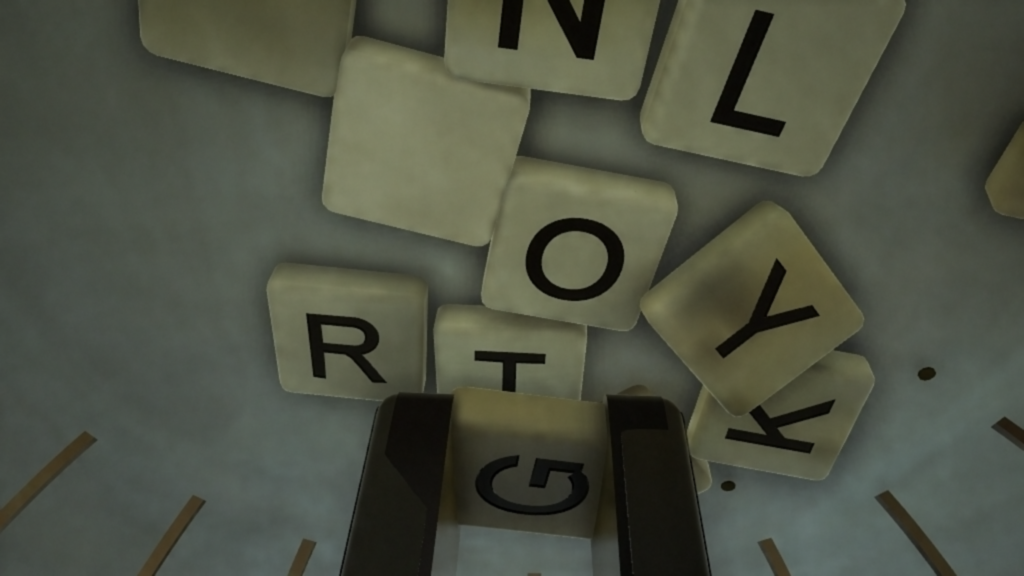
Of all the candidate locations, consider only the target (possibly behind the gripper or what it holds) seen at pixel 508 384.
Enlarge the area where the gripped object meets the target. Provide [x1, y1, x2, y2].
[310, 166, 720, 576]
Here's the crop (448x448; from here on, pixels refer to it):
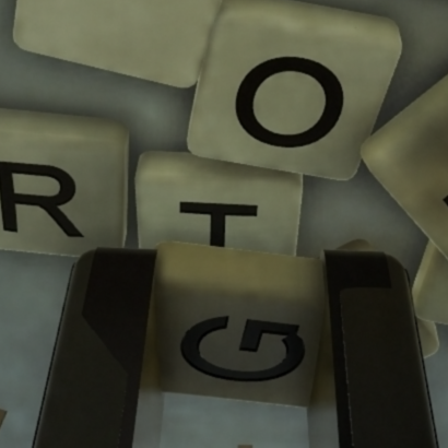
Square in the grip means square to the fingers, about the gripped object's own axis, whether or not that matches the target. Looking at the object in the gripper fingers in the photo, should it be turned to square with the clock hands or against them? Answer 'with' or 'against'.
against
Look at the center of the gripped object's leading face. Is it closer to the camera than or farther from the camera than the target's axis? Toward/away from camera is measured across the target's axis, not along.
Closer
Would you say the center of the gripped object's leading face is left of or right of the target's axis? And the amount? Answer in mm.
3.1 mm right
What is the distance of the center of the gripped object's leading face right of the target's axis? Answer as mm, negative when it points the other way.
3.1
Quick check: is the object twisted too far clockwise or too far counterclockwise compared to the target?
clockwise
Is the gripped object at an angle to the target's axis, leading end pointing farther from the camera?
No
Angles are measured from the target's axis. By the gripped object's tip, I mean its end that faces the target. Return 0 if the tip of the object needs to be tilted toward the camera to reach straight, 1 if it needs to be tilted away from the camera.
1
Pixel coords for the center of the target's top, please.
(216, 239)
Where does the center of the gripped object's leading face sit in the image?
(241, 309)
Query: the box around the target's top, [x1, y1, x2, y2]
[132, 173, 305, 297]
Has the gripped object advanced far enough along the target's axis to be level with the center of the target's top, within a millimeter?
No
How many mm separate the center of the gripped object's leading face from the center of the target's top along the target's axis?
15.3 mm
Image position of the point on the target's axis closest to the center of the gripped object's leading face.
(208, 346)
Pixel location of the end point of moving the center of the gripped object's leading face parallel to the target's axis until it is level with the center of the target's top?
(245, 202)
